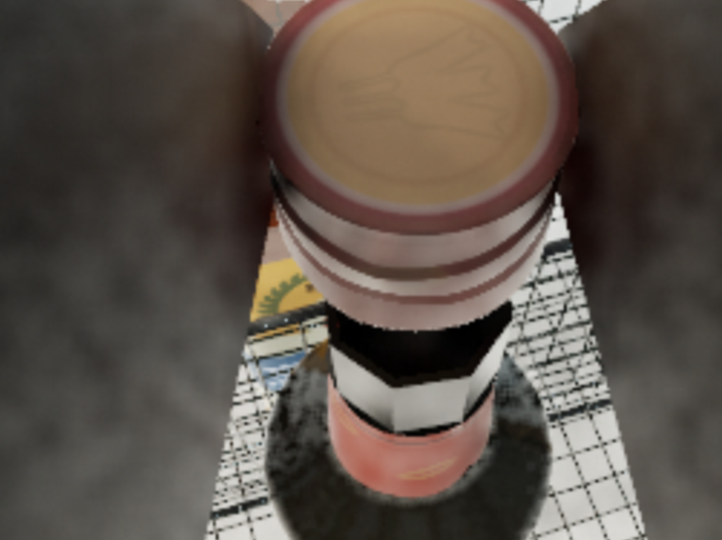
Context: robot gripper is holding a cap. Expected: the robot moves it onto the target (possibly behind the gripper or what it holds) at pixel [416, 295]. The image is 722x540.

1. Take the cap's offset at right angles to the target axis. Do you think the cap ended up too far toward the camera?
No

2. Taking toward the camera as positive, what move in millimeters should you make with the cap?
3 mm
